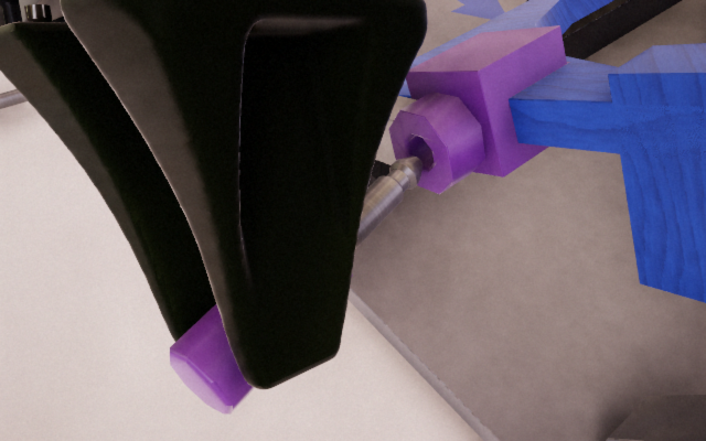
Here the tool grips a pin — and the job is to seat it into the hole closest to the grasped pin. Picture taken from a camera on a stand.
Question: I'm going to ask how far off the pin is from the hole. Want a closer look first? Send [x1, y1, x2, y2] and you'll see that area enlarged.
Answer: [280, 90, 460, 270]
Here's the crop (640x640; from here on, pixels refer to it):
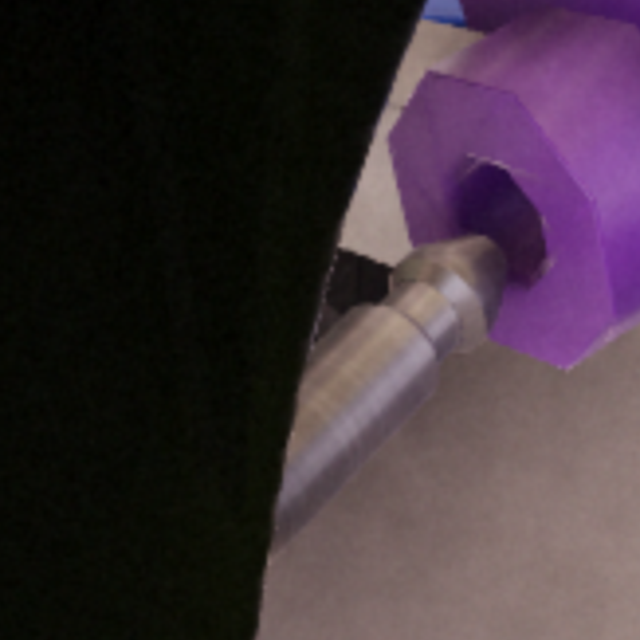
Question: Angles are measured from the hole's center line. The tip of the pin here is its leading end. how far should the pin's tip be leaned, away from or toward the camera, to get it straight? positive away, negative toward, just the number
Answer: -9°
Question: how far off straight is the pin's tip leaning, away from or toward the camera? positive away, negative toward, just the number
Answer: +9°
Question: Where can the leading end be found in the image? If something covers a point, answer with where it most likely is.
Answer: (485,257)
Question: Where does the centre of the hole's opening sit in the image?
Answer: (495,221)
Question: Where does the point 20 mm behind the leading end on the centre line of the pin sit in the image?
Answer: (320,424)
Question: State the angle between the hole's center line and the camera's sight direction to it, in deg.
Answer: 57°
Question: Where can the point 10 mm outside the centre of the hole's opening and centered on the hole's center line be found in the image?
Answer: (391,288)
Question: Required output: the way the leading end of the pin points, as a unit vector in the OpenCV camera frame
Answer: [0.60, -0.60, 0.53]
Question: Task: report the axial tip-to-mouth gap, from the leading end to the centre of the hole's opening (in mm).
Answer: 2.0 mm
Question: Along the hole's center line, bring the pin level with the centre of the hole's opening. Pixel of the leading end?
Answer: (505,243)
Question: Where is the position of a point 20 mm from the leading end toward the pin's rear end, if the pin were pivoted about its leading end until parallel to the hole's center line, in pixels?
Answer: (270,395)
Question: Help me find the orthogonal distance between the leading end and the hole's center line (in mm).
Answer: 1.8 mm
